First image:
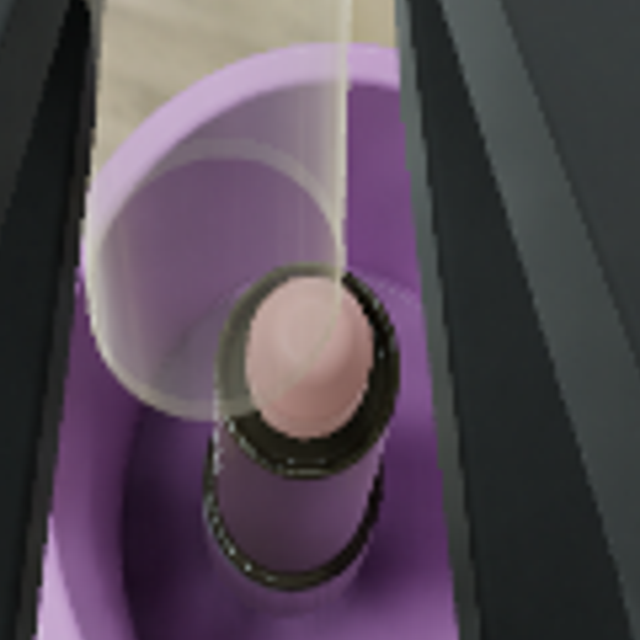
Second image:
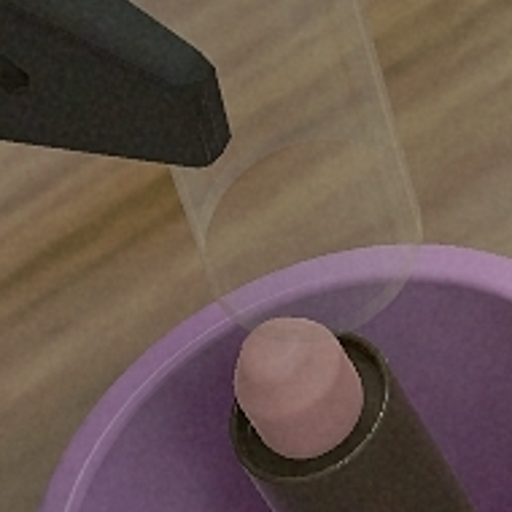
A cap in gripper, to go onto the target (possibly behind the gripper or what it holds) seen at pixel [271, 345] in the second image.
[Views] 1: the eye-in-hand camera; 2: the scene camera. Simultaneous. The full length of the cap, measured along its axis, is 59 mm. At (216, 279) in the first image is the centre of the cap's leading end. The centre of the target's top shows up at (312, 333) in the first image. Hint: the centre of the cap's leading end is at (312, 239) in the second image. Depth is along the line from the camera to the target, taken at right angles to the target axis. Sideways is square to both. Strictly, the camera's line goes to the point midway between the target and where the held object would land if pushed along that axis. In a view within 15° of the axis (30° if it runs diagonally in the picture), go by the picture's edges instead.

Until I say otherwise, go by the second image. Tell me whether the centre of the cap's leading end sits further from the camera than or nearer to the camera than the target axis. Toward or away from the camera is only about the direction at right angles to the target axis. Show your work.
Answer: The second image: leading end at (312, 239), target at (271, 345)
The first image: leading end at (216, 279), target at (312, 333)
Let g be the gap along the axis, d the offset away from the second image's camera, and s the offset to the right in the second image
s ≈ 8.0 mm
In the second image it looks 5.6 mm out along the axis: 0.63 g + 0.77 d - 0.01 s = 5.6
In the first image it looks 1.6 mm out along the axis: 0.23 g - 0.94 d + 0.25 s = 1.6
Solving: g = 6.5 mm, d = 2.0 mm
Final answer: Further
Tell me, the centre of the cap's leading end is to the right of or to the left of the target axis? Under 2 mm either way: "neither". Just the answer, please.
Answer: Right
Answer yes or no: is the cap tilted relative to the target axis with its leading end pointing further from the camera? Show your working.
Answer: Leading end at (312, 239)
30 mm back along its center line: (255, 63)
If it were straight, that would be at (187, 42)
The difference has a component of 49.4 px nearer to the camera
At about 9.07 px/mm, that's 49.4 / 9.07 = 5.4 mm
Its rear end leans asin(5.4 / 30) = 10° that way, so its leading end points further from the camera
Final answer: Yes
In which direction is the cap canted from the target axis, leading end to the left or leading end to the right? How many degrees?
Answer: Left, 7°
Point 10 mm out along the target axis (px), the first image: (318, 297)
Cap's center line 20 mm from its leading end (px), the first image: (215, 129)
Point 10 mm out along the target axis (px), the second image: (230, 283)
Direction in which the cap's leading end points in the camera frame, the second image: [0.09, 0.45, 0.89]
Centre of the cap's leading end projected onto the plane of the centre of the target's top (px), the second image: (338, 280)
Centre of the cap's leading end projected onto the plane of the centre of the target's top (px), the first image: (215, 303)
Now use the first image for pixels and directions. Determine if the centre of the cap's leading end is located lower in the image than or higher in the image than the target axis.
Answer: Higher
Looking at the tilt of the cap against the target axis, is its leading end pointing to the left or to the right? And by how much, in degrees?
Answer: Right, 2°
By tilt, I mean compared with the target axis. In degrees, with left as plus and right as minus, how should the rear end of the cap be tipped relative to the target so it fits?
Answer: -2°
